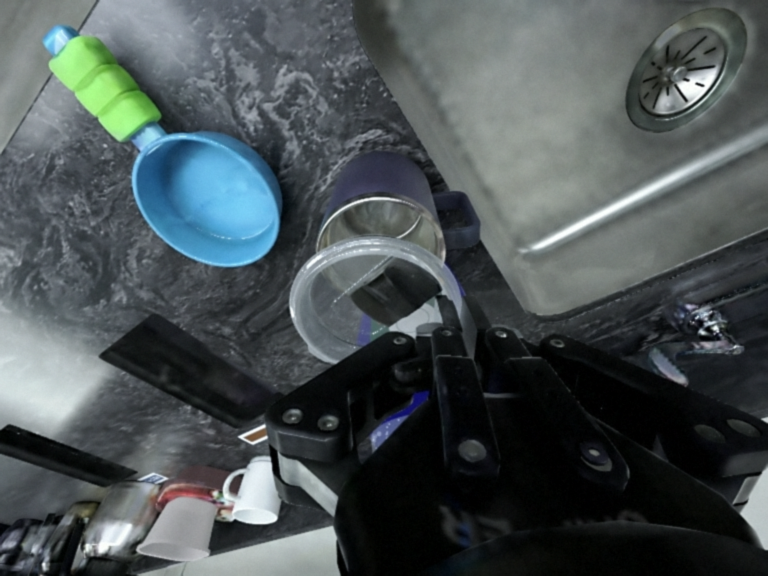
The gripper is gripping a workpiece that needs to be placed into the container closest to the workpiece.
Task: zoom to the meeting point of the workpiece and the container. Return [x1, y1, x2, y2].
[230, 140, 490, 400]
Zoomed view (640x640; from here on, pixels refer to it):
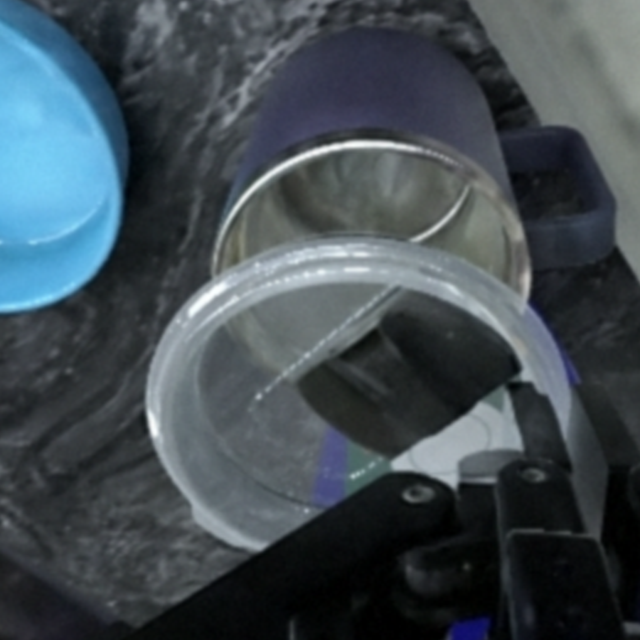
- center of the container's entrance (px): [370, 291]
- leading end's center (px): [360, 385]
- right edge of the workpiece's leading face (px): [532, 391]
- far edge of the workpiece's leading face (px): [356, 505]
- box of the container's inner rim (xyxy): [224, 153, 519, 402]
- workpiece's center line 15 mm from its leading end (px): [358, 429]
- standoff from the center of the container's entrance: 51.6 mm
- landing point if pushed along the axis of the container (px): [365, 264]
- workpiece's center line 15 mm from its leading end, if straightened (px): [358, 431]
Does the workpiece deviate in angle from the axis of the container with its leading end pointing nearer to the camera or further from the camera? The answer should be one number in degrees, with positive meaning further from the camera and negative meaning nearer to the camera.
2
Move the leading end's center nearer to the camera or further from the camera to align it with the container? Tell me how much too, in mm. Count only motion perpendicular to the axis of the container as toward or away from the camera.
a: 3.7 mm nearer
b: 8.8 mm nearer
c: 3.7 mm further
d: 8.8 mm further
d
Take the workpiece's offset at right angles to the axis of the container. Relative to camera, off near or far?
Near
